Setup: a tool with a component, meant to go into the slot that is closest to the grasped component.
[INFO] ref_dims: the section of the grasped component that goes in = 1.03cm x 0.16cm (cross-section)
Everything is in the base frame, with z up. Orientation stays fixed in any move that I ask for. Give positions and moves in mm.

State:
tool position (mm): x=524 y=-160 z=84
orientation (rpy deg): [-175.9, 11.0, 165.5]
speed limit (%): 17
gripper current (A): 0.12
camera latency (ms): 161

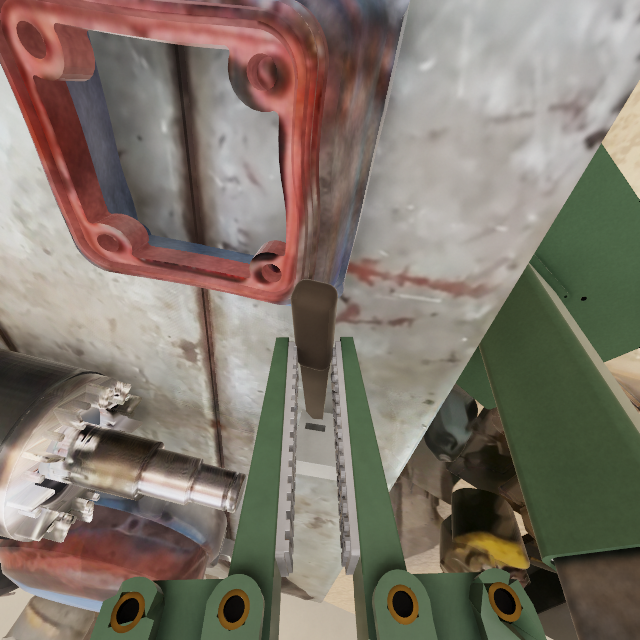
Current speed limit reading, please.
17%
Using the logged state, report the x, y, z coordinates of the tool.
x=524 y=-160 z=84
